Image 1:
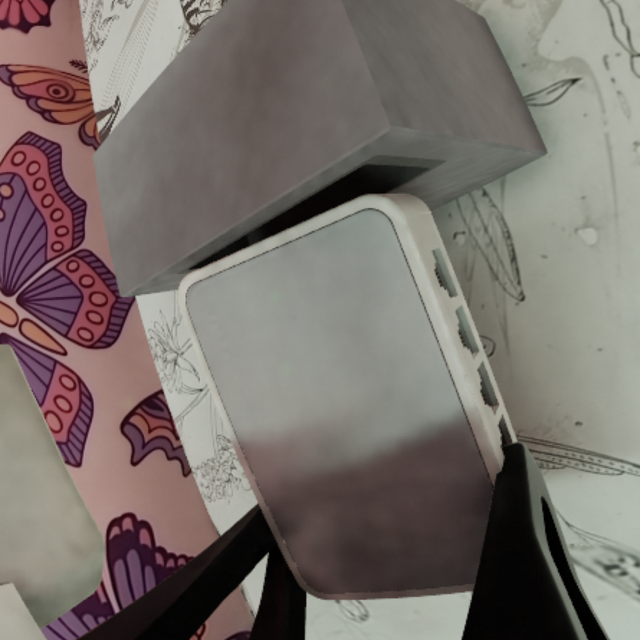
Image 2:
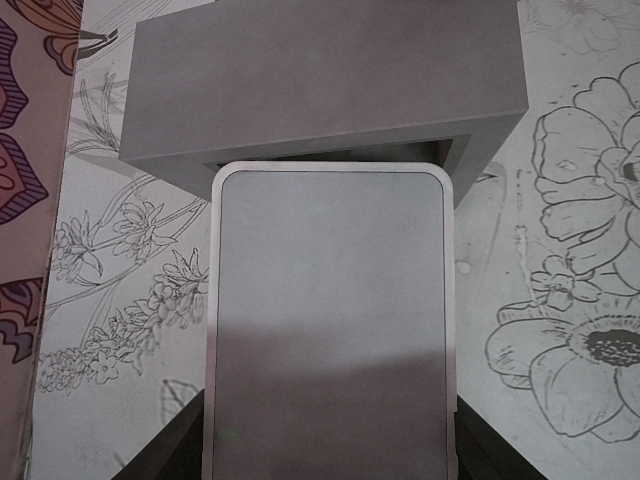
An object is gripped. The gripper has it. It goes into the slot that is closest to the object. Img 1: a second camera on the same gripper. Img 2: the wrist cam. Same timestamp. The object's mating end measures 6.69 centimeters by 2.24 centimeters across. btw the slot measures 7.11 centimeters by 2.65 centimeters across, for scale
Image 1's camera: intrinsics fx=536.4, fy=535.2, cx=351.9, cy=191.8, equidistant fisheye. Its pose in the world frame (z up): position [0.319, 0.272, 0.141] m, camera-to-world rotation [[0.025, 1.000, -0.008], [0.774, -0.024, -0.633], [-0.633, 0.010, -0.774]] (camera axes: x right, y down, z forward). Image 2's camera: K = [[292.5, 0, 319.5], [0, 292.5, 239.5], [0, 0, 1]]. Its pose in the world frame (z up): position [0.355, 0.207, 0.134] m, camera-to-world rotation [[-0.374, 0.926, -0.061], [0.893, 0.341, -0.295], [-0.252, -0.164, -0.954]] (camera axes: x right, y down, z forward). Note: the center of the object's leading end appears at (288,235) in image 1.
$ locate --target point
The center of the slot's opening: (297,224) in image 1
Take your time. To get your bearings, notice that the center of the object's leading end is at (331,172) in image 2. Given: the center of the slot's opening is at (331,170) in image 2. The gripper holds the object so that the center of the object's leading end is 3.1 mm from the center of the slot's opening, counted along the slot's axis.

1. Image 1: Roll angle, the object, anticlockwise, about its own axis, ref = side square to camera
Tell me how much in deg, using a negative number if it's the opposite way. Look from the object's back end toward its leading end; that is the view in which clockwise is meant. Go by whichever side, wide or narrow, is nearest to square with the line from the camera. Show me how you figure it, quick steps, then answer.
Across its leading end, its midline runs from (203,273) to (394,188)
Square to the camera, that would run from (175,275) to (400,194)
So it's rolled about 31° anticlockwise
So: +31

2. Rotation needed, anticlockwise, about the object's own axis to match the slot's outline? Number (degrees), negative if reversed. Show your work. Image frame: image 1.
Across its leading end, its midline runs from (203,273) to (394,188)
Matched to the slot, that would run from (221,268) to (379,189)
So it's rolled about 14° clockwise
So: +14

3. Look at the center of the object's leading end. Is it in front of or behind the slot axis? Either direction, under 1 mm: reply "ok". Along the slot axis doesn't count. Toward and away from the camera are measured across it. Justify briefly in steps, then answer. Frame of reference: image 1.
Image 1: leading end at (288,235), slot at (297,224)
Image 2: leading end at (331,172), slot at (331,170)
Let g be the gap along the axis, d the offset away from image 1's camera, and s the offset to the right in image 1
s ≈ -3.1 mm
In image 1 it looks 2.0 mm out along the axis: 0.98 g + 0.22 d = 2.0
In image 2 it looks -0.2 mm across the axis (right is positive): -0.53 d + 0.85 s = -0.2
Solving: g = 3.1 mm, d = -4.6 mm
So: In front

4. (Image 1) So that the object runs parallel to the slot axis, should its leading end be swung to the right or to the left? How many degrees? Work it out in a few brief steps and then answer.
Leading end at (288,235)
50 mm back along its center line: (359,421)
If it were straight, that would be at (351,428)
The difference has a component of 10.0 px to the right
At about 4.09 px/mm, that's 10.0 / 4.09 = 2.4 mm
Its back end leans asin(2.4 / 50) = 3° that way, so its leading end points to the left
So: Right, 3 degrees

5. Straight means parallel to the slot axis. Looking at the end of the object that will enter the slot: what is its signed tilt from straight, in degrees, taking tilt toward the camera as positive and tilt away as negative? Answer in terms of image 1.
5°

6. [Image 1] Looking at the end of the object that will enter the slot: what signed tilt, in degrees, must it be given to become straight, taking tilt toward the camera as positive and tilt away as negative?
-5°
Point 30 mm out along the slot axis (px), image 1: (333,335)
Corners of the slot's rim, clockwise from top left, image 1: (186,270), (365,164), (433,167), (255,261)
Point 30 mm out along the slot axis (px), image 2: (331,259)
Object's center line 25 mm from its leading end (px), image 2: (330,252)
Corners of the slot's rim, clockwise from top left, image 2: (215,164), (453,138), (439,176), (253,190)
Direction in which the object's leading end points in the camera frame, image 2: [0.01, -1.00, 0.07]
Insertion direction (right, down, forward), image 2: [0.01, -0.99, 0.17]
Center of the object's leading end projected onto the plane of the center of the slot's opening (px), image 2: (331,163)
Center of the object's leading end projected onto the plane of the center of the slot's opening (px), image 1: (284,223)

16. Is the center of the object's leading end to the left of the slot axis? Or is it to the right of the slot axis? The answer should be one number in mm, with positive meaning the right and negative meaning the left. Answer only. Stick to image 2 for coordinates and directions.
-0.2
